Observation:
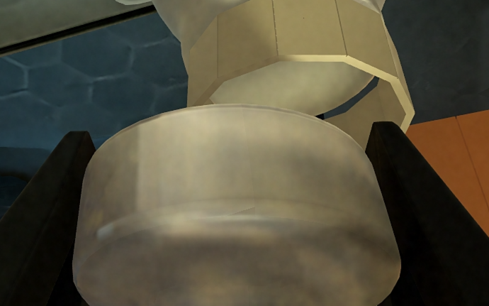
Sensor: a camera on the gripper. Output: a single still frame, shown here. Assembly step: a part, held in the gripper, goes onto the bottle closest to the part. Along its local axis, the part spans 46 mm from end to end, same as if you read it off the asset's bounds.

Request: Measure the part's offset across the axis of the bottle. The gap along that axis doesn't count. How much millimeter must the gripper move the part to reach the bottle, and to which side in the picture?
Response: 11.9 mm to the right

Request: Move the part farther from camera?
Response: Yes
